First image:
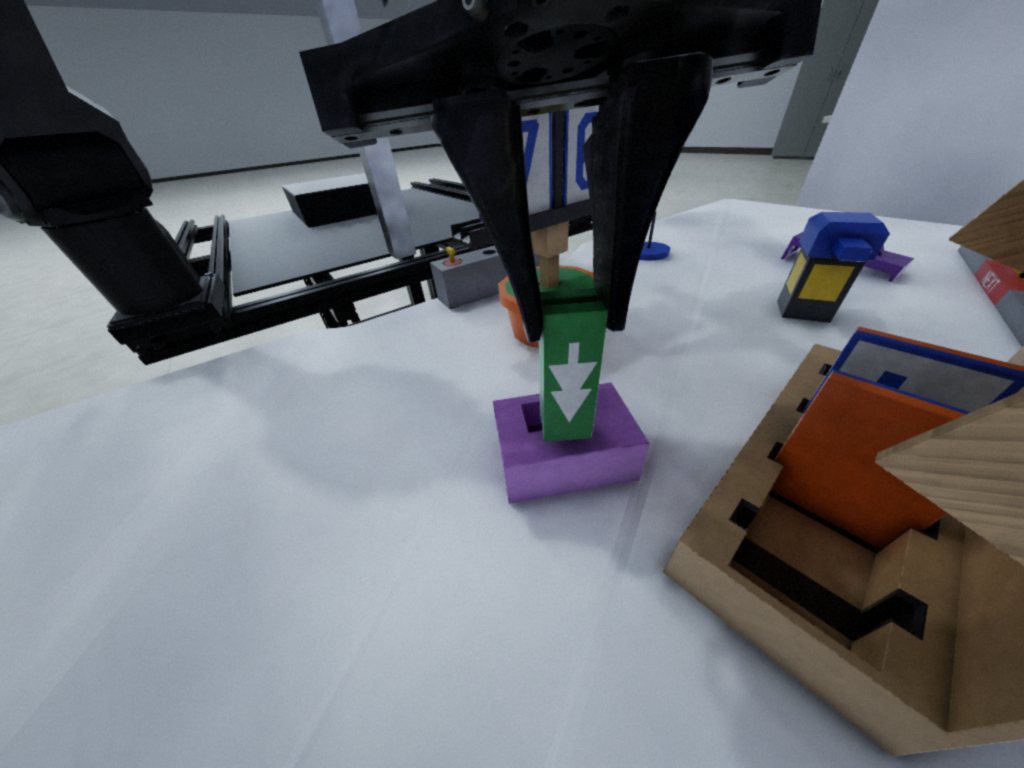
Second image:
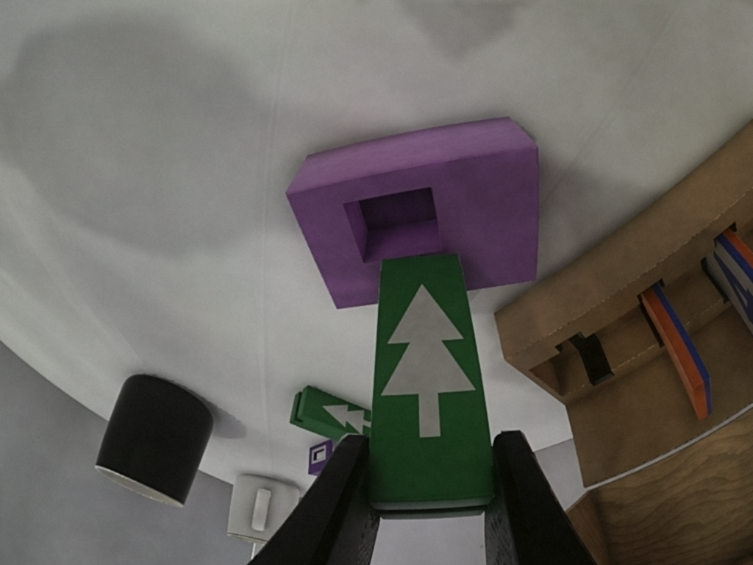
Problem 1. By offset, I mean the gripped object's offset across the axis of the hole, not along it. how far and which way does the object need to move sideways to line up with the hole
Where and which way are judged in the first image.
9 mm left
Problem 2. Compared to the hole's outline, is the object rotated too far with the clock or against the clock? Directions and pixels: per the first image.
with
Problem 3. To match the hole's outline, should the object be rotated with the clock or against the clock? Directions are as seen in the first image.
against
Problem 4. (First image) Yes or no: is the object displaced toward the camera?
Yes
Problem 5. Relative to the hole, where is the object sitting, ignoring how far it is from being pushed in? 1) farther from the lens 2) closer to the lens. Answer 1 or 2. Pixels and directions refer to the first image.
2
